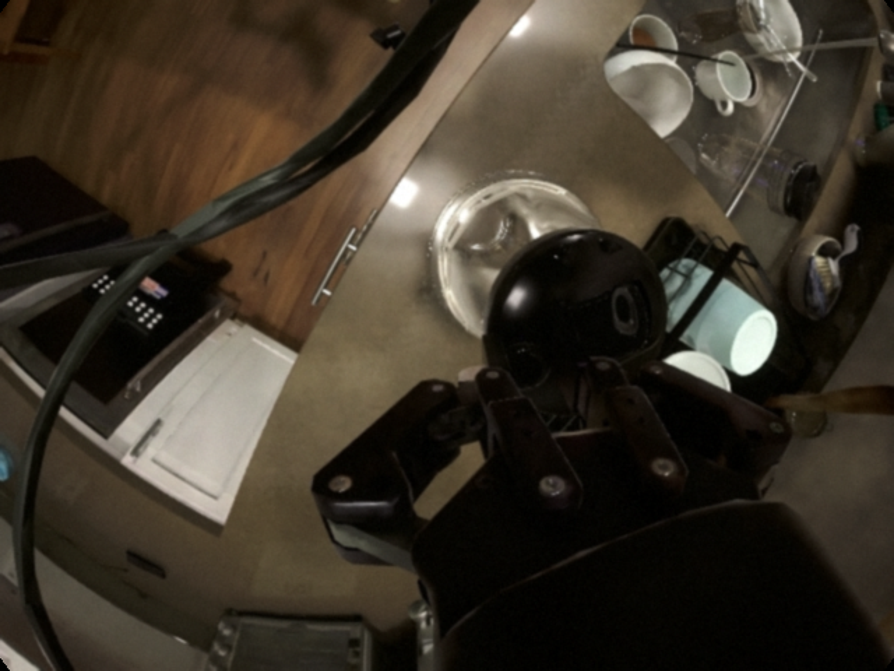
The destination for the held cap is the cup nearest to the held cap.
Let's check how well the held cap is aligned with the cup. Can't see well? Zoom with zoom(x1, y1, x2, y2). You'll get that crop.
zoom(360, 40, 750, 430)
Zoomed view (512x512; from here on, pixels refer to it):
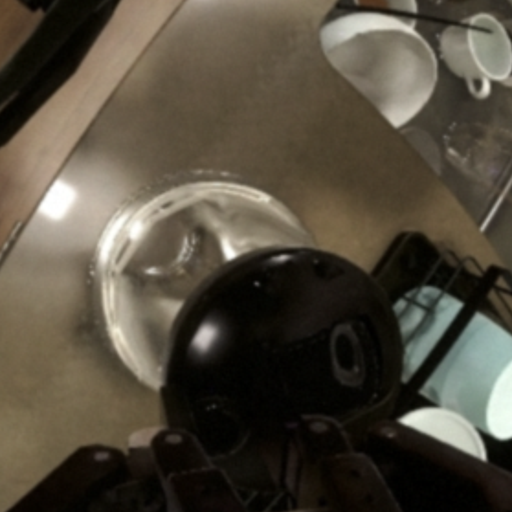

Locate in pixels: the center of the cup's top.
(228, 308)

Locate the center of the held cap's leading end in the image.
(284, 370)

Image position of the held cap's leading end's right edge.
(387, 369)

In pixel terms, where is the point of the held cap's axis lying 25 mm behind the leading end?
(309, 393)

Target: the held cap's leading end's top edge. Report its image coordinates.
(294, 243)

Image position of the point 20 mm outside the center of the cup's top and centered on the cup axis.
(243, 324)

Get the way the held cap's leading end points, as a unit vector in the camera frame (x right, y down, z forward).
[-0.04, -0.35, 0.94]

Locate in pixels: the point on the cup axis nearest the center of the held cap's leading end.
(235, 315)

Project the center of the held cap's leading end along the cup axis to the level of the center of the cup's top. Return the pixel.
(275, 361)

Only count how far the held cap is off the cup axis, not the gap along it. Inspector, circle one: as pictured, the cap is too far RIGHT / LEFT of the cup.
Right

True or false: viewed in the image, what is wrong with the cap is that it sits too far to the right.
True

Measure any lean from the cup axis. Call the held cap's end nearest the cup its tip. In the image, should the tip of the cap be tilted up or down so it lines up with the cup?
up

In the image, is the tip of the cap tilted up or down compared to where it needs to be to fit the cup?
down

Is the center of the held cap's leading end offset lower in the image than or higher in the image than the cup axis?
Lower

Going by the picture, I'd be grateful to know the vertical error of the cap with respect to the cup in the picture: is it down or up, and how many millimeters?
Down, 21.8 mm

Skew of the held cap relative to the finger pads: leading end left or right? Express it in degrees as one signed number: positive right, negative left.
-3
